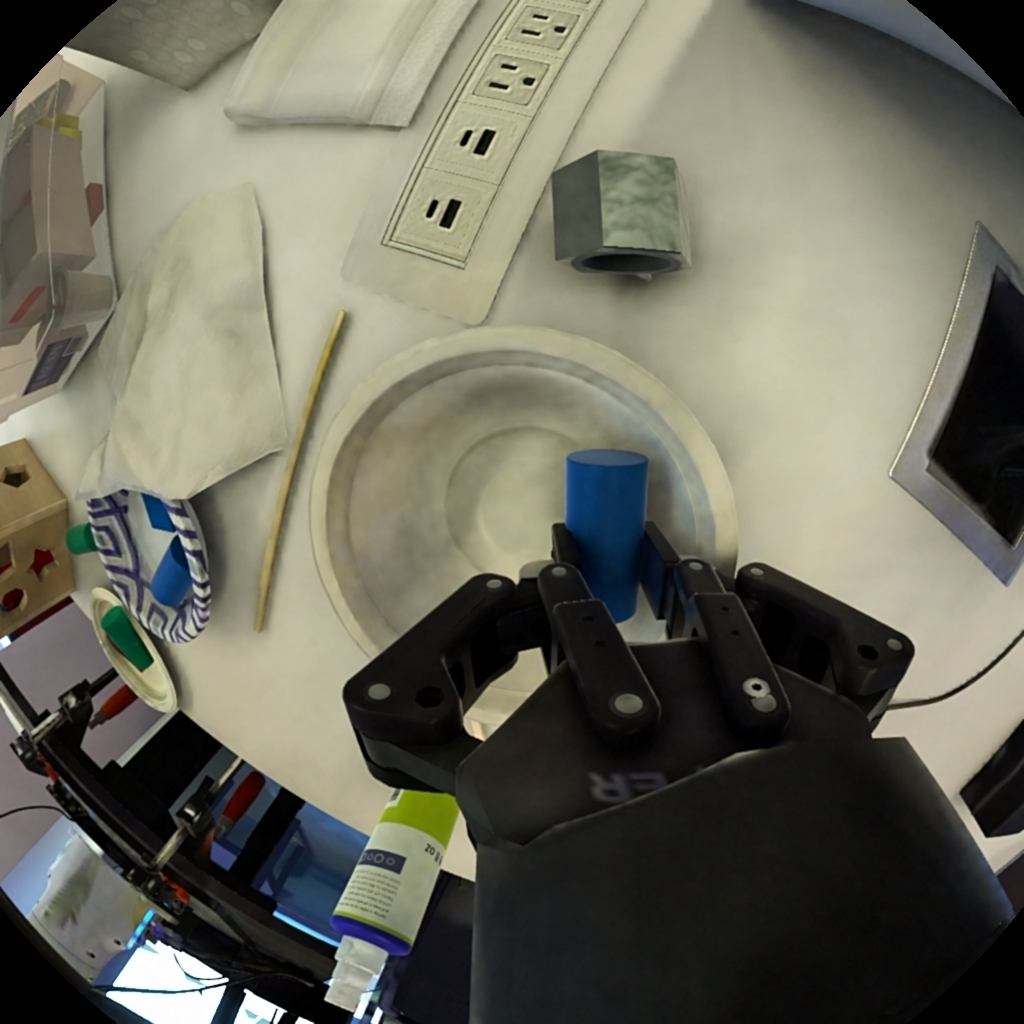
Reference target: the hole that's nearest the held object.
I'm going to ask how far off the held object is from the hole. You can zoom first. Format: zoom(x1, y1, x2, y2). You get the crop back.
zoom(330, 80, 850, 600)
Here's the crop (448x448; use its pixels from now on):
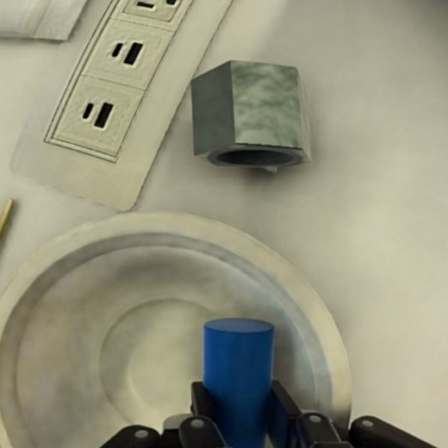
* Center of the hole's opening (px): [254, 158]
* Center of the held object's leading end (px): [238, 324]
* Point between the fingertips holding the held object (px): [234, 398]
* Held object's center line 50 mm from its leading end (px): [234, 433]
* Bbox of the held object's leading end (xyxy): [203, 317, 274, 332]
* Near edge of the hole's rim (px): [255, 149]
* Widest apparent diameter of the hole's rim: 78 px
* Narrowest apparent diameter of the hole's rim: 16 px
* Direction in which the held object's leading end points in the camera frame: [-0.03, -0.95, -0.33]
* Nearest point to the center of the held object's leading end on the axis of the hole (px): [255, 323]
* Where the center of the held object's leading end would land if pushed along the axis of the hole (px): [238, 156]

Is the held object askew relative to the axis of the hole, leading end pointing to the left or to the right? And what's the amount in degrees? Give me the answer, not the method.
0°
